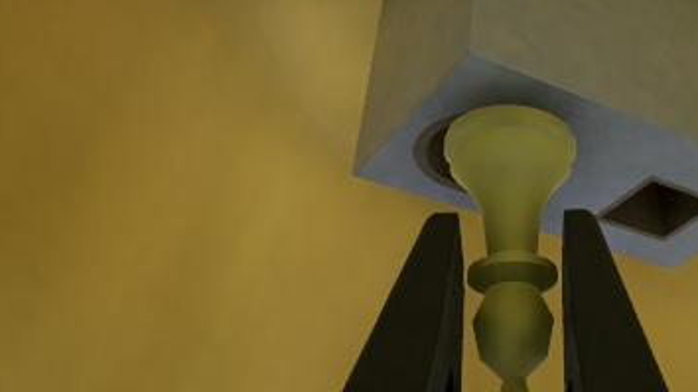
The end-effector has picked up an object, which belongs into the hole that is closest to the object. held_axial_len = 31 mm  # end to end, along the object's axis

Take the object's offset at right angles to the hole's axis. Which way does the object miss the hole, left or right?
right
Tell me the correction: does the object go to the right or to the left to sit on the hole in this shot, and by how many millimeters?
To the left, 2.1 millimeters
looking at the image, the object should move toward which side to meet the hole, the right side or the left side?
the left side
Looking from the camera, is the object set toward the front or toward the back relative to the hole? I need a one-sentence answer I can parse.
It is set toward the front.
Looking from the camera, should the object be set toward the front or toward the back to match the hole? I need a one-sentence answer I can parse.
It should be set toward the back.
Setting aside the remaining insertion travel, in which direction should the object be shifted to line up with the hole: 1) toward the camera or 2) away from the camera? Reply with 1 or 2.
2
